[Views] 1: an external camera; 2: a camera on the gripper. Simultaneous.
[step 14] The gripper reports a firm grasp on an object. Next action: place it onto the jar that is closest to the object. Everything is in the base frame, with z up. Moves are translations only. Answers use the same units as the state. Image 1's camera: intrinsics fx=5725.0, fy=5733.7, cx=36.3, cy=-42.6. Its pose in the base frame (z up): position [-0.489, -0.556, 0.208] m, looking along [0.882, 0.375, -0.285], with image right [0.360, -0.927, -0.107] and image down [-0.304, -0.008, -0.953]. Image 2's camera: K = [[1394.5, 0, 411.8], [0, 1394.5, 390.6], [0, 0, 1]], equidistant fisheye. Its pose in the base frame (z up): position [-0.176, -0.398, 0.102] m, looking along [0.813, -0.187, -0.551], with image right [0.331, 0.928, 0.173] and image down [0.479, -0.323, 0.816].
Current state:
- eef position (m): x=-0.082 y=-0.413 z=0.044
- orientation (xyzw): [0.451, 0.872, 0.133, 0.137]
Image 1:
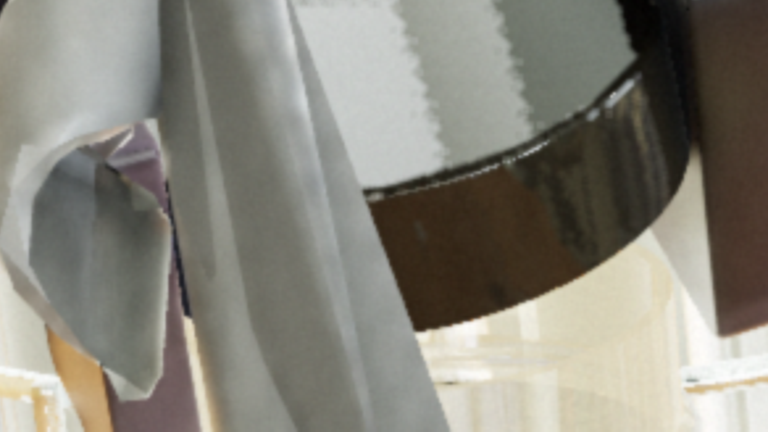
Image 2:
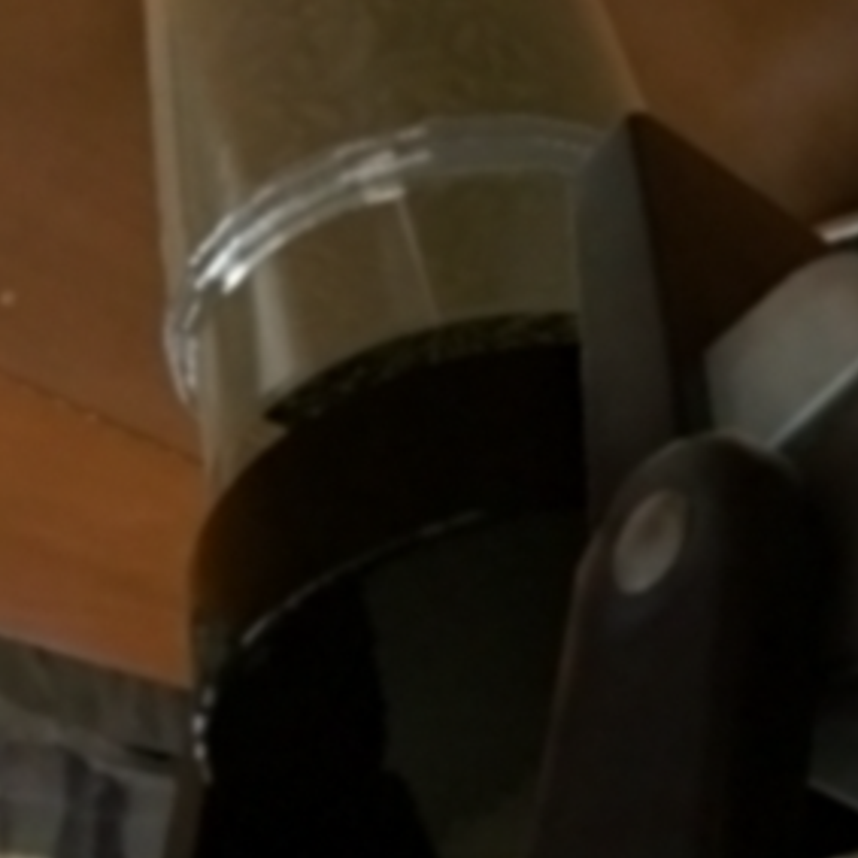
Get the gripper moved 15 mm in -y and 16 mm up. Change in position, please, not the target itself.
x=0.000 y=-0.015 z=0.016
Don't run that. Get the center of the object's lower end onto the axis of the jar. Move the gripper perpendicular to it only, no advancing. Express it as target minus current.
x=0.000 y=0.000 z=0.000
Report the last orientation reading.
[0.451, 0.872, 0.133, 0.137]
